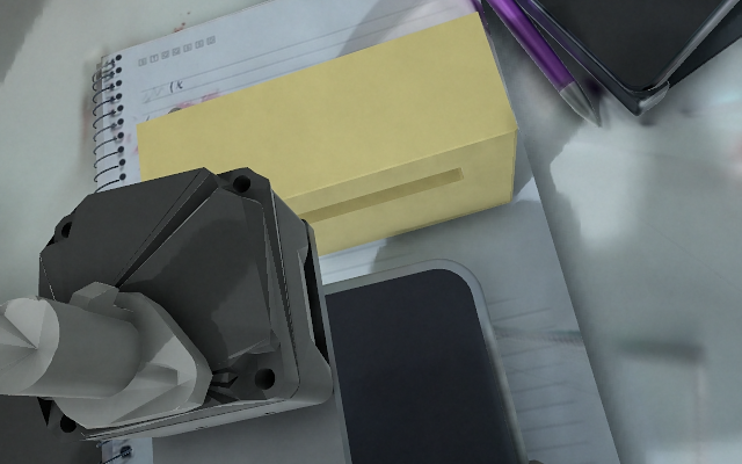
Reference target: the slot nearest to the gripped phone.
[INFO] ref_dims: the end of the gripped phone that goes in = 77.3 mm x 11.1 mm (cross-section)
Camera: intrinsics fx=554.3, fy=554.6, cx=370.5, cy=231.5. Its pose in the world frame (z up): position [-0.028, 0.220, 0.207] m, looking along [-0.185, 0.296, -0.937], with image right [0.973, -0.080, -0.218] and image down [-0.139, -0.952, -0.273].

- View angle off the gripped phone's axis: 79 degrees
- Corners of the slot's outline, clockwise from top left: (251,228), (462,166), (464,179), (264,237)
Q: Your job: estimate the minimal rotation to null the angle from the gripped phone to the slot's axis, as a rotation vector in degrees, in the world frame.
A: [-3, 0, 1]
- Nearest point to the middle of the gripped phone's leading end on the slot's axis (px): (374,275)
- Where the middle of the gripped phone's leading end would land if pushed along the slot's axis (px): (345,205)
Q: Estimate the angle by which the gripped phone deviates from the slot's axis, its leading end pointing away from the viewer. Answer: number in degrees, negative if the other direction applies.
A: -4
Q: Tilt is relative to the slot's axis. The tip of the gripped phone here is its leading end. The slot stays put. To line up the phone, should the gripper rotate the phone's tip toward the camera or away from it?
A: Rotate the tip 4° away from the camera.
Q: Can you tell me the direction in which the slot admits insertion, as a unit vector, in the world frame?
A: [-0.14, 0.99, 0.00]
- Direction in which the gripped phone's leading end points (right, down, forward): [-0.21, -0.94, 0.26]
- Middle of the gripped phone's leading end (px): (361,278)
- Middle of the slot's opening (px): (357,203)
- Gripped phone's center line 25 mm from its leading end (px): (376,350)
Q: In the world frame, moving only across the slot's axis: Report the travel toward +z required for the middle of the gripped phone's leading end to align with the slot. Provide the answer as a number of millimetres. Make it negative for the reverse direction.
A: -1.9
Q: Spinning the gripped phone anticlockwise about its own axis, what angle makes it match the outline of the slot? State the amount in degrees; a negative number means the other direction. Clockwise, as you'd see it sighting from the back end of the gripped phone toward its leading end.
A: +1
